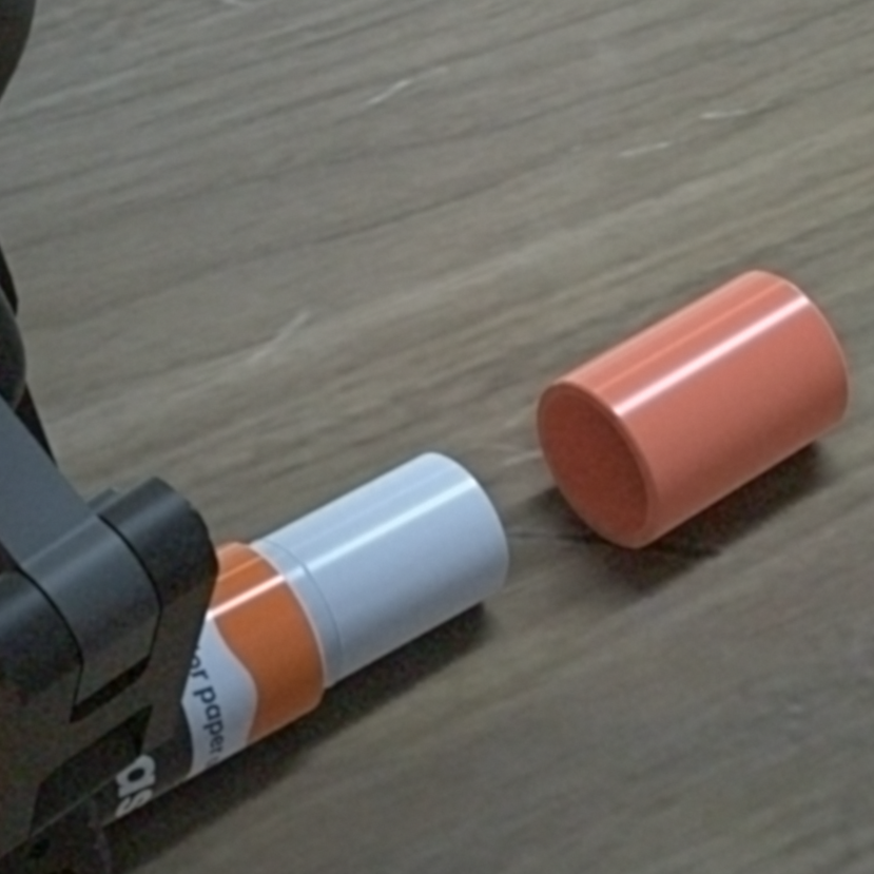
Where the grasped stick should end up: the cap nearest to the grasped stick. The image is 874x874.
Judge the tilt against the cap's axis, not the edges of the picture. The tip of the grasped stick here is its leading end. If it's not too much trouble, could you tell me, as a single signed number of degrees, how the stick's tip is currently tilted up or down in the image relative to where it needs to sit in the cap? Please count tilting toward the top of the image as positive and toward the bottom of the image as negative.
-2.0°
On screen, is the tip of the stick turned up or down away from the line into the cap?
down
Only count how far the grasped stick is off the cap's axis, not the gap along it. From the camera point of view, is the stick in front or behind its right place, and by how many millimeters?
Behind, 5.0 mm
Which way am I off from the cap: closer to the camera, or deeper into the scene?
Deeper into the scene.
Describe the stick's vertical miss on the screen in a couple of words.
Too far up
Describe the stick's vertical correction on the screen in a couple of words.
Move it down
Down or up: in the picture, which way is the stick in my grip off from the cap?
up
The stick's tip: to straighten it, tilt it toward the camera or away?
Toward, by 2.5°.
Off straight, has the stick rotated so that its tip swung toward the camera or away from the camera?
Away from the camera
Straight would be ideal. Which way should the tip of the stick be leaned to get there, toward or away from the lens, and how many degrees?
Toward the lens, 2.5°
